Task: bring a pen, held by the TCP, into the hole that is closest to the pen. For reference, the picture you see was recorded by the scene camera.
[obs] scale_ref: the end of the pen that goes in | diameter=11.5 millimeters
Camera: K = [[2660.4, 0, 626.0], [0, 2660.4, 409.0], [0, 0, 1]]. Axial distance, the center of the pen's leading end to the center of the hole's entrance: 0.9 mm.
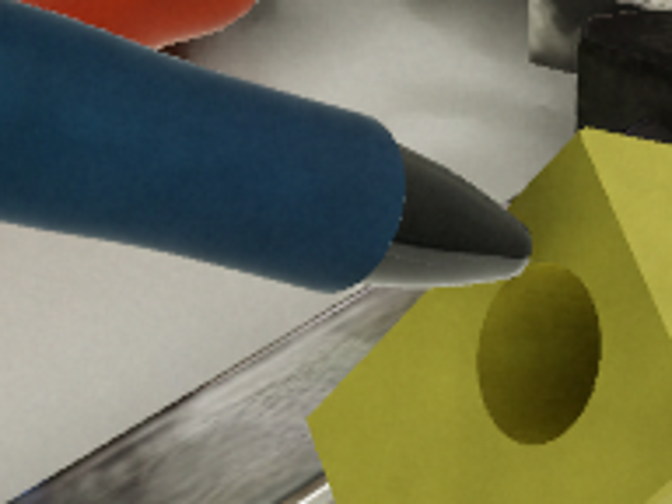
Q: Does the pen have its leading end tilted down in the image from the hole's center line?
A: yes

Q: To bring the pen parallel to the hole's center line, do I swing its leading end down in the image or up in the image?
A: up

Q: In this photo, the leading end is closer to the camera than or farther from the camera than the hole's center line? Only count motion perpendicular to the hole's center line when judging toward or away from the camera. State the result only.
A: farther

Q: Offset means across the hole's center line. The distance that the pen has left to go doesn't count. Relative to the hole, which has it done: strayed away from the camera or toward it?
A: away

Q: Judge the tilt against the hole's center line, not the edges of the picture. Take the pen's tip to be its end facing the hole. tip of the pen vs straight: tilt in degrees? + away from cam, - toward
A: +4°

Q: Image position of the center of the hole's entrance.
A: (537, 353)

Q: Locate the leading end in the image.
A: (512, 250)

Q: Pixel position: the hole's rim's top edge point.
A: (550, 262)

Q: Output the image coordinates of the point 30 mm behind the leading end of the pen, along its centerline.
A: (159, 152)

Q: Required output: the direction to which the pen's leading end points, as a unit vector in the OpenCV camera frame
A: [0.65, 0.15, 0.74]

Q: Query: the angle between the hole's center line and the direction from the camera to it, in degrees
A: 48°

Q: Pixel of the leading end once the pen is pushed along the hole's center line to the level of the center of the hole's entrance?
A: (522, 252)

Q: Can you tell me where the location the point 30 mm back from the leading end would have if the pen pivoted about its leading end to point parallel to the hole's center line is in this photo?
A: (132, 189)

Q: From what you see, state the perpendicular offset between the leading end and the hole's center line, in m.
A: 0.0072 m
